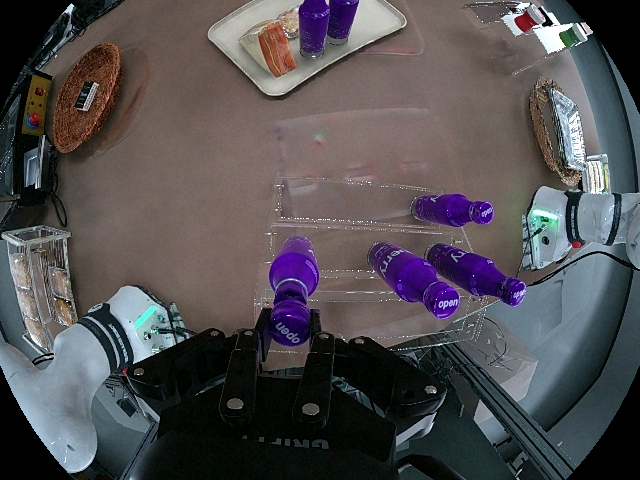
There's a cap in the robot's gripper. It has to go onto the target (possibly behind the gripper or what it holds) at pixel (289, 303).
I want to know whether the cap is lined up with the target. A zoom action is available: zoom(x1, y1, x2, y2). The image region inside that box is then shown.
zoom(260, 260, 360, 360)
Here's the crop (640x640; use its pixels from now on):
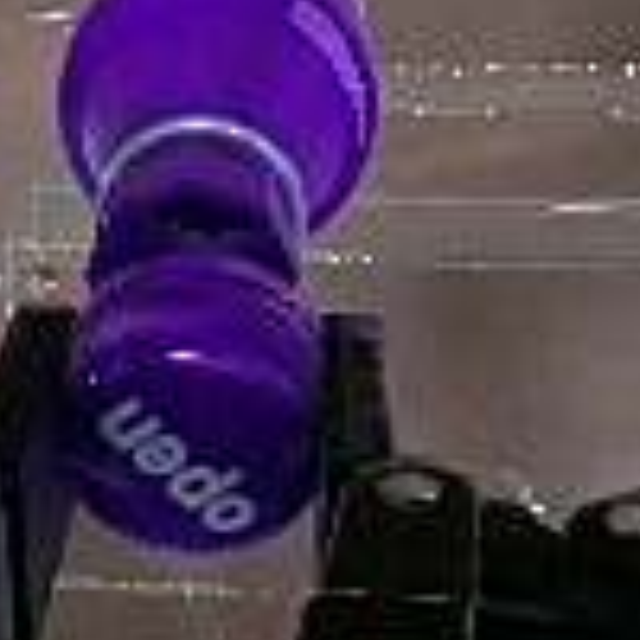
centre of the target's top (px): (191,277)
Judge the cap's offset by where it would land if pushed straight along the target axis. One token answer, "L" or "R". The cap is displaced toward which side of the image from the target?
R
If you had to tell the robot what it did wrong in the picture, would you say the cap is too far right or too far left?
I'd say it's too far right.
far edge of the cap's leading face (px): (187,463)
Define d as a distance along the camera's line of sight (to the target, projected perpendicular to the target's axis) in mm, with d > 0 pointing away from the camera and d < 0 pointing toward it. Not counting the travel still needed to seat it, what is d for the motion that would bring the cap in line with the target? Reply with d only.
-7
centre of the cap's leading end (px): (200,363)
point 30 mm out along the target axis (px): (173,405)
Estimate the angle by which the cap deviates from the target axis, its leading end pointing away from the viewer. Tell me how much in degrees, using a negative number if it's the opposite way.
-8.3
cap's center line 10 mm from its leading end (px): (193,418)
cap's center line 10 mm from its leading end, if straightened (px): (195,407)
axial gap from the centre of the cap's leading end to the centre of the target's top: 7 mm
